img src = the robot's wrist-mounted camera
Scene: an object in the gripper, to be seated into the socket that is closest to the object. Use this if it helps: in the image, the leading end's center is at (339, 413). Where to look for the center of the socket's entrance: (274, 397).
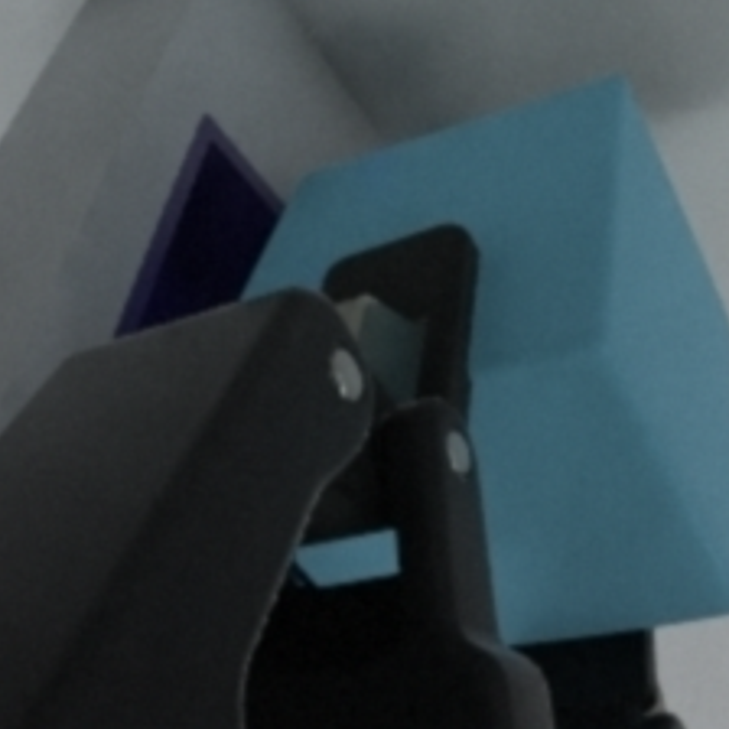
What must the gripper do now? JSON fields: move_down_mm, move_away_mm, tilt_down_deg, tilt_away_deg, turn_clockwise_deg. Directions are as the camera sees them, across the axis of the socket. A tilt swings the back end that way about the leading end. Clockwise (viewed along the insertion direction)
{"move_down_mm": -4.5, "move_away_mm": -10.7, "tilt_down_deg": 0, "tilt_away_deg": -1, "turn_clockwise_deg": -11}
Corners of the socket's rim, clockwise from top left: (211, 137), (396, 348), (346, 643), (87, 465)
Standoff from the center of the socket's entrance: 4.7 mm
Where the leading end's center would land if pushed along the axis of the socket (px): (316, 417)
